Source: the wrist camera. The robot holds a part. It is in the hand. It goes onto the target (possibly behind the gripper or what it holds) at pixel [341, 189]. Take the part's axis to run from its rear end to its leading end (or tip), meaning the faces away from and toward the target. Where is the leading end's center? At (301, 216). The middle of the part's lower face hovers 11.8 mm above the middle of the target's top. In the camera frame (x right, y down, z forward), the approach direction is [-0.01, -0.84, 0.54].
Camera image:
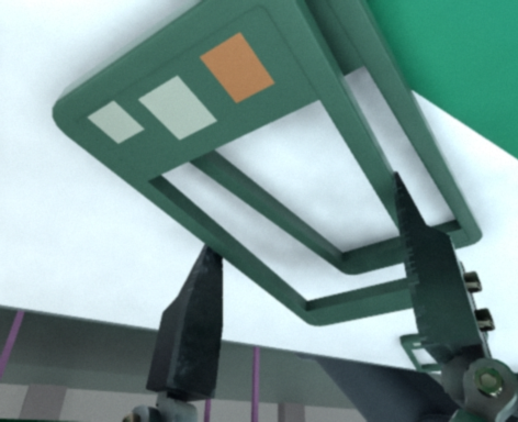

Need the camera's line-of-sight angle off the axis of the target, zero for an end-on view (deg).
55°
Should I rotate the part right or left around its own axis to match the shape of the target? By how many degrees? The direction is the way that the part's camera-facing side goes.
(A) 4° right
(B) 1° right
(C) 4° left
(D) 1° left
C
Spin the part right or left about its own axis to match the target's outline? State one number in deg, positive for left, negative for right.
+4
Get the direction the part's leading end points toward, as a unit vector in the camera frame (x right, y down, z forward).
[0.03, -0.77, 0.63]
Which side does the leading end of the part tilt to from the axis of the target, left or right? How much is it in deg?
right, 1°
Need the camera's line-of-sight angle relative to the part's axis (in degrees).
51°
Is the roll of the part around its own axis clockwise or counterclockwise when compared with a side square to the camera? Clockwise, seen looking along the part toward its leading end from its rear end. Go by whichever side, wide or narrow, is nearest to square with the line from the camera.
counterclockwise
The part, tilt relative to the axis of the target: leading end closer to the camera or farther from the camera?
farther
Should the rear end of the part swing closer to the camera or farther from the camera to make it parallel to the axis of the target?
farther
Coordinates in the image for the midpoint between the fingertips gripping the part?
(295, 202)
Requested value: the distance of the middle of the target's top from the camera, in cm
15.7 cm
